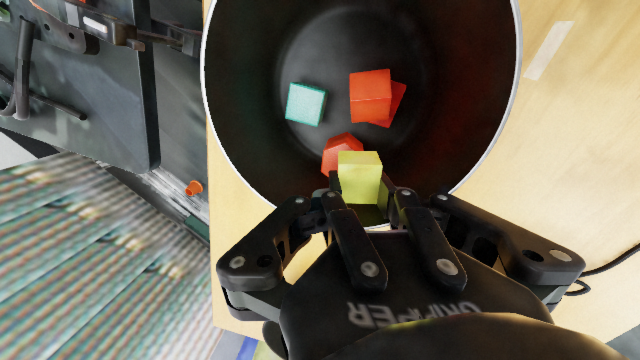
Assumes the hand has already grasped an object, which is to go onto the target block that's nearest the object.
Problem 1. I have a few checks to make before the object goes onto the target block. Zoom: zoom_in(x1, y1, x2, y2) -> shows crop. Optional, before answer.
zoom_in(280, 90, 400, 210)
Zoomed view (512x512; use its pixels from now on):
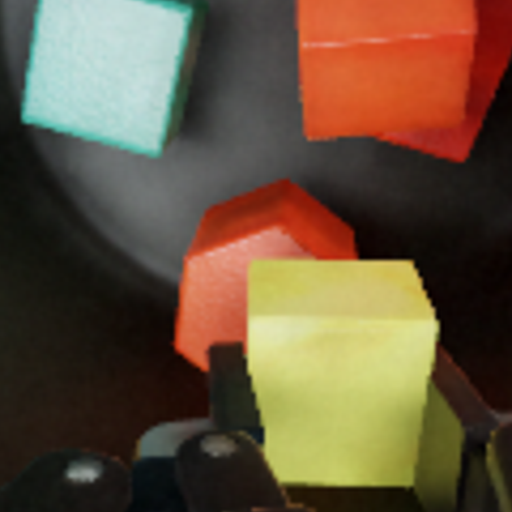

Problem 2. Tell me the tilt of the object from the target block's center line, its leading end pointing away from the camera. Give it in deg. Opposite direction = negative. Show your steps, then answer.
If it were straight, the object would be seen about 23° from end-on
It's seen about 26° from end-on
Its tail end leans 26 - 23 = 3° further from the camera, so its leading end points nearer to the camera
Final answer: -3

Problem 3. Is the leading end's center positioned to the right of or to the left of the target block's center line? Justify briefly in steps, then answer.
Leading end at (324, 336), target block at (263, 318)
Gap along the axis ≈ 12.9 mm
Pushed straight on, it lands at (324, 311)
Its miss has a component of 60.4 px to the right
Scale that way ≈ 4.77 px/mm
Offset = 60.4 / 4.77 = 12.7 mm
Final answer: Right

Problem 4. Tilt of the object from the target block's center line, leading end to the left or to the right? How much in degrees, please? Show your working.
Leading end at (324, 336)
20 mm back along its center line: (332, 385)
If it were straight, that would be at (324, 380)
The difference has a component of 8.2 px to the right
At about 5.74 px/mm, that's 8.2 / 5.74 = 1.4 mm
Its tail end leans asin(1.4 / 20) = 4° that way, so its leading end points to the left
Final answer: 4° left

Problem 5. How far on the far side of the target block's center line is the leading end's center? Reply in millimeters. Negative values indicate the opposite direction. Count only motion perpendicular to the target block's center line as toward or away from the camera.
-2.5

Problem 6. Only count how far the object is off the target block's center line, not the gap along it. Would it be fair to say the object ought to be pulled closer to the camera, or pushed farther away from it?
pushed
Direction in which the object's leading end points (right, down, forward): [0.08, -0.49, 0.87]
